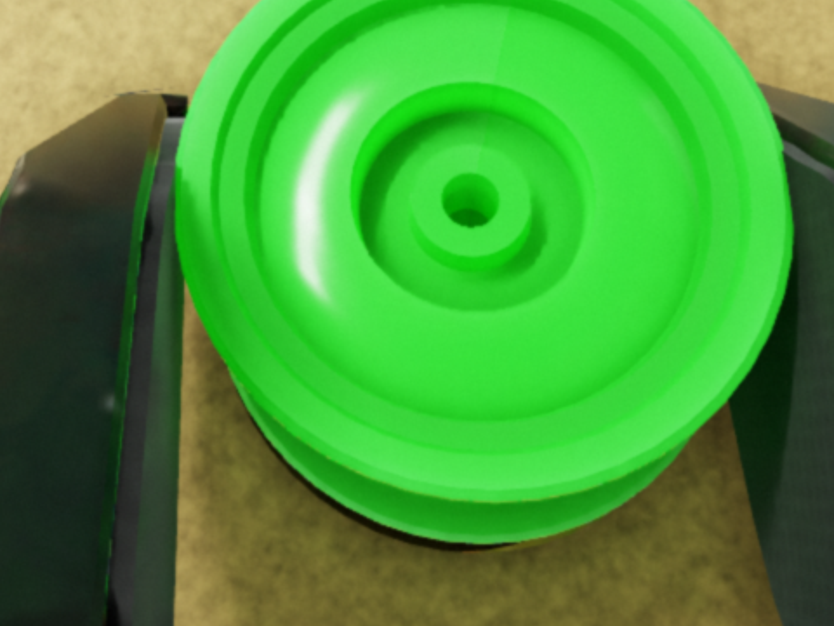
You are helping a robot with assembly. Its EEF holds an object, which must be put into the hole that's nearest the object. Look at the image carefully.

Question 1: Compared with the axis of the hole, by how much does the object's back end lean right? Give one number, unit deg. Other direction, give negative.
-4

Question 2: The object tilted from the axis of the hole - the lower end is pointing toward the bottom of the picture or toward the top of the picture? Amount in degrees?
6° down

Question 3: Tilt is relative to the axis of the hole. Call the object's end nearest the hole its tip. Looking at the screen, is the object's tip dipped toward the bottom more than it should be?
Yes

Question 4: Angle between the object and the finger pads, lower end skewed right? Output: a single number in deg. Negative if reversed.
5

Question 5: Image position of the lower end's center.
(463,280)

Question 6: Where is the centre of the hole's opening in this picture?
(458,298)

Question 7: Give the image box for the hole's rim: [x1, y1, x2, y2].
[219, 68, 708, 551]

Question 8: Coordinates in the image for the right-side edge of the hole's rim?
(706,294)

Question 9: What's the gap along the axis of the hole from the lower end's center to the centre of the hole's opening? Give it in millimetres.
Unclear from nearly end-on: about 1 to 14 mm. A side view would help.

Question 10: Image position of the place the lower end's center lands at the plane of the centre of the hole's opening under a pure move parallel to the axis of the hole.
(451,297)

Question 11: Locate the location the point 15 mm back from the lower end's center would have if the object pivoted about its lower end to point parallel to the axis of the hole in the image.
(491,240)

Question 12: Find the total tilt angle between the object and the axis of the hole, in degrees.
7
